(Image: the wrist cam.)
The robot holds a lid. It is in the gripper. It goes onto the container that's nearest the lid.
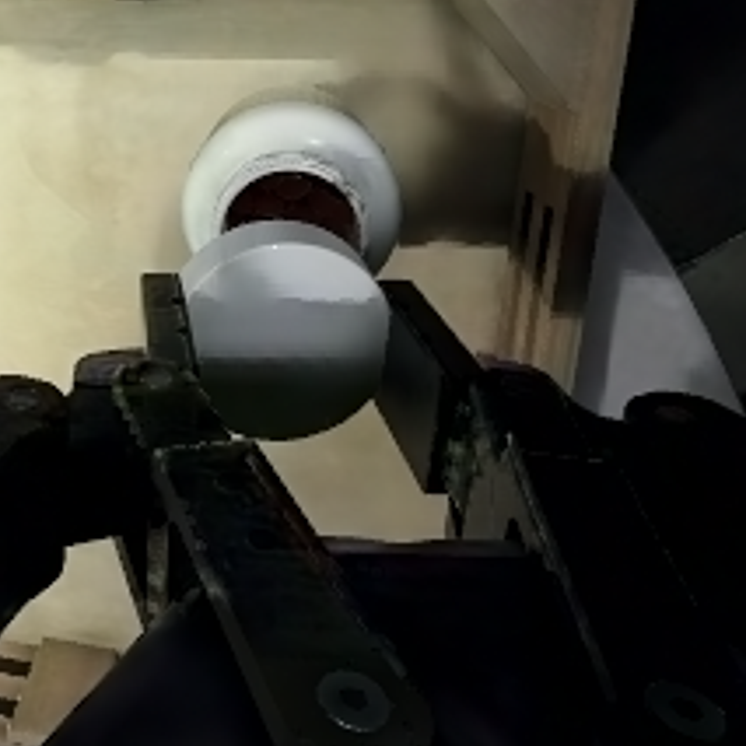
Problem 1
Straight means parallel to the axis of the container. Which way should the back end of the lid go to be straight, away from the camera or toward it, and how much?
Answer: Toward the camera, 7 degrees.
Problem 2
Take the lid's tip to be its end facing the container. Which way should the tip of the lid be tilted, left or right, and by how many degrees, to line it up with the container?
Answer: Right, 11 degrees
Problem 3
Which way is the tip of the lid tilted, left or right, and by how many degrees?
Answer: Left, 11 degrees
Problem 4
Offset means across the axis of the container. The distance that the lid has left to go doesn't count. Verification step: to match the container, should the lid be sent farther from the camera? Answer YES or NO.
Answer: NO
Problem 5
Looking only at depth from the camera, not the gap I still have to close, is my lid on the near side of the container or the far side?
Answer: It's on the far side.
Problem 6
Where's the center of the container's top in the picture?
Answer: (288,236)
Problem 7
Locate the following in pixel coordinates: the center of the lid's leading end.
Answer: (271,318)
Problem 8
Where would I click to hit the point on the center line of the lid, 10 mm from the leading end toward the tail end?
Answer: (282,343)
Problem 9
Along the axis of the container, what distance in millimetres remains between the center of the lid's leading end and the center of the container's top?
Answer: Unclear when looking along the axis: about 28 to 50 mm. A side view would settle it.
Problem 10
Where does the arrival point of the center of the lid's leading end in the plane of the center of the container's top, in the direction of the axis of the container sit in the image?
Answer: (273,257)
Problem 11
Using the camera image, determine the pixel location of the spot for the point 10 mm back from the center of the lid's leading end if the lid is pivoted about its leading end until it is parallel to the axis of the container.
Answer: (271,337)
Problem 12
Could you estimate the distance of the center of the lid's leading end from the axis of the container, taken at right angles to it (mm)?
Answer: 6.2
